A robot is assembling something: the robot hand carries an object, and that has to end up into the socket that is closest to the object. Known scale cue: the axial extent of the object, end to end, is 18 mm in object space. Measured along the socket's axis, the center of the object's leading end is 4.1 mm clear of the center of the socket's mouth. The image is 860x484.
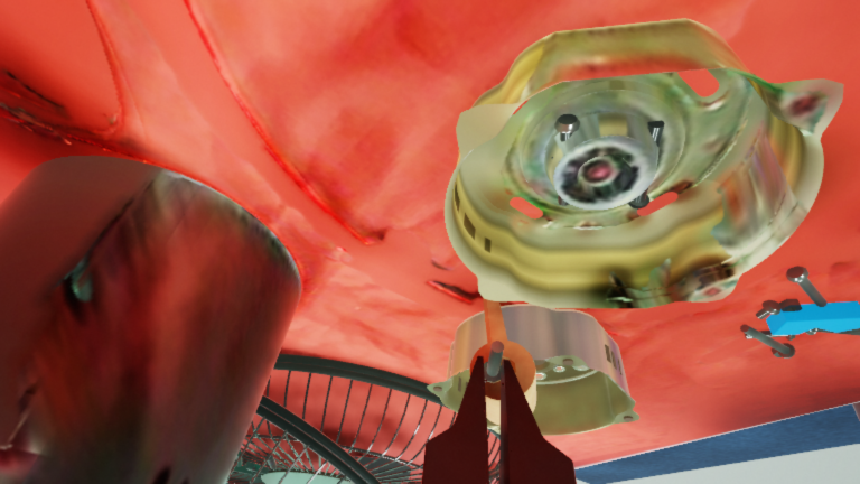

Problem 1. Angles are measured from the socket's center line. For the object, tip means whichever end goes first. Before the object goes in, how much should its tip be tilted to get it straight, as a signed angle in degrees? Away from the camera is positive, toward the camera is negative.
-3°
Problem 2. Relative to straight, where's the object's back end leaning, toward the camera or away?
It's leaning toward the camera.
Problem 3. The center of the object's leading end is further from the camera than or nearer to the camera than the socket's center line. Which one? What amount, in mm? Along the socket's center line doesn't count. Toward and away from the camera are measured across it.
3 mm nearer
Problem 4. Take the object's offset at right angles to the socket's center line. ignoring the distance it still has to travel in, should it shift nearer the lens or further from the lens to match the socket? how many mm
further from the lens, 3 mm
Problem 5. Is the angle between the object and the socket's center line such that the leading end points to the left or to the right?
Left
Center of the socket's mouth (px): (502, 368)
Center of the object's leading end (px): (491, 374)
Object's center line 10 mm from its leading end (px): (494, 359)
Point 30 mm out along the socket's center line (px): (493, 314)
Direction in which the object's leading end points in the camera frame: [0.02, 0.63, 0.78]
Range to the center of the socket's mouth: 14.1 cm
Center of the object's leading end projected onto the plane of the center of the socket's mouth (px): (493, 380)
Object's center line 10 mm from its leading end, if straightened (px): (488, 358)
